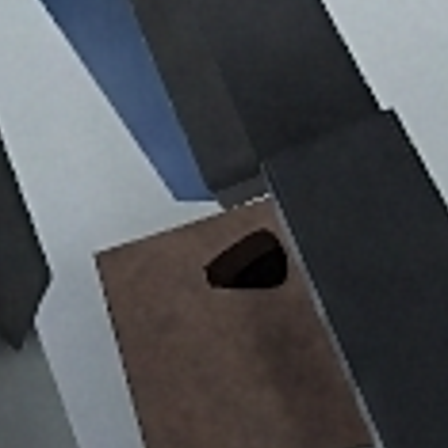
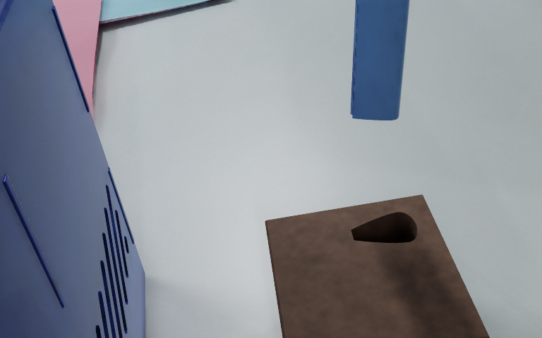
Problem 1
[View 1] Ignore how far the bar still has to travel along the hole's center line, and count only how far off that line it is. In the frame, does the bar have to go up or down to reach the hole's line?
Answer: It has to go down in the frame.

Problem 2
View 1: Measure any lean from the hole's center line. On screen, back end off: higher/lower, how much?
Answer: Higher, 4°

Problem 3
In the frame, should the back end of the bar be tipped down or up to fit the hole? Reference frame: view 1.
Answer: down

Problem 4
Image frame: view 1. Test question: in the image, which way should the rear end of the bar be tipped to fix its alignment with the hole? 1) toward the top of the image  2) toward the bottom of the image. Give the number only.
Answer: 2

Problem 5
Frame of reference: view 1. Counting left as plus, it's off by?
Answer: 2.0 mm

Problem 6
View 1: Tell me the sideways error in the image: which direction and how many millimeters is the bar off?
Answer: Left, 2.0 mm

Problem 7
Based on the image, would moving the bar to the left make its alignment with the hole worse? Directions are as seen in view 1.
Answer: Yes

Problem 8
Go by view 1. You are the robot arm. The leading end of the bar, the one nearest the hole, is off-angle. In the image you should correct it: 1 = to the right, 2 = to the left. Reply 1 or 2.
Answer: 1

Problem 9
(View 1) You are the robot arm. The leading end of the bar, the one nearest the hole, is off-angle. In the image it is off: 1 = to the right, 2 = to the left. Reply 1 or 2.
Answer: 2
